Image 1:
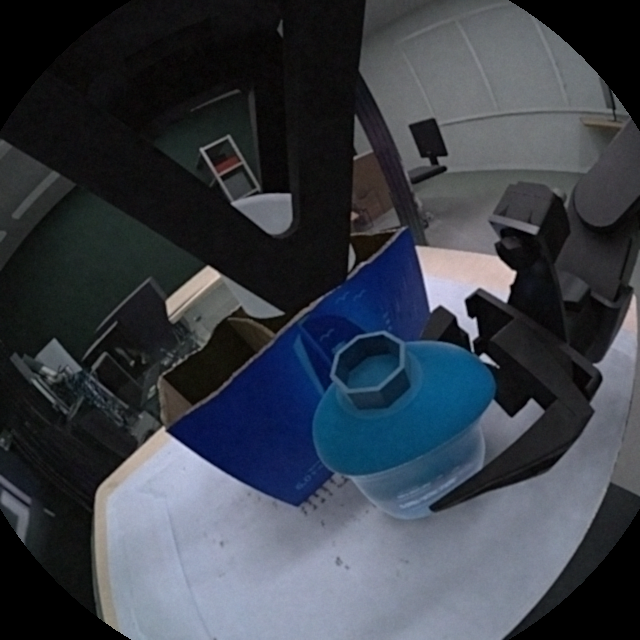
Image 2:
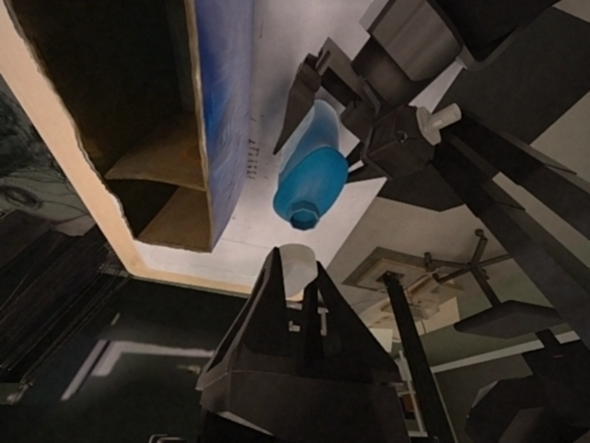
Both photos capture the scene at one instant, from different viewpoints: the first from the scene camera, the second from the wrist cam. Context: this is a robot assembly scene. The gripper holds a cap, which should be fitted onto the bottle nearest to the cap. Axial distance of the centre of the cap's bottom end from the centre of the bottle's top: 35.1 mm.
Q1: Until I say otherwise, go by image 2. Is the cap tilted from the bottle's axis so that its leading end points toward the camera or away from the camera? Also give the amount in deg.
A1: away, 1 deg
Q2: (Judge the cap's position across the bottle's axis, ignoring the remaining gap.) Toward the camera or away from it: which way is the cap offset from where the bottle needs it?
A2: Away
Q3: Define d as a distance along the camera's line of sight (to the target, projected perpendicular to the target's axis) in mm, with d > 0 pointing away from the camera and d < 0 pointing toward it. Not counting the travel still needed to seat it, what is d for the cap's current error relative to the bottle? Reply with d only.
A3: 3.1
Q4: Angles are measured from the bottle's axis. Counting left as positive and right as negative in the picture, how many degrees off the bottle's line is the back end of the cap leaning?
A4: -3°
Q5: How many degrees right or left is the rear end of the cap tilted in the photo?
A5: 3° right.
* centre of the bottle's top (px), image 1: (367, 359)
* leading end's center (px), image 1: (296, 276)
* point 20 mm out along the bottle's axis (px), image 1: (343, 313)
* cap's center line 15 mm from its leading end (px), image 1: (270, 225)
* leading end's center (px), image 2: (293, 257)
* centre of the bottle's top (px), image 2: (303, 220)
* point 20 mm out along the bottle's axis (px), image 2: (302, 238)
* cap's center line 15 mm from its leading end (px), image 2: (293, 275)
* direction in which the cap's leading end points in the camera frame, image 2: [0.00, -0.69, 0.72]
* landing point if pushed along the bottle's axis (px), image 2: (296, 222)
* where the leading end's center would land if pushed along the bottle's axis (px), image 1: (347, 363)
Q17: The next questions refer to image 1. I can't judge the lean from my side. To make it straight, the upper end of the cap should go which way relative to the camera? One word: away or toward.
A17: away
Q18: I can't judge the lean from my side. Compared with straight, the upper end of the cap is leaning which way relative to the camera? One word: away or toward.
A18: toward
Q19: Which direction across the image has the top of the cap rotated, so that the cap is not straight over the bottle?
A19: Right
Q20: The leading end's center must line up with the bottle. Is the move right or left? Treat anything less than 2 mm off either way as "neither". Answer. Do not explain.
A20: right
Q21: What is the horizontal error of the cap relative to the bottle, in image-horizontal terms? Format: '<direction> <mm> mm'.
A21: left 6.1 mm
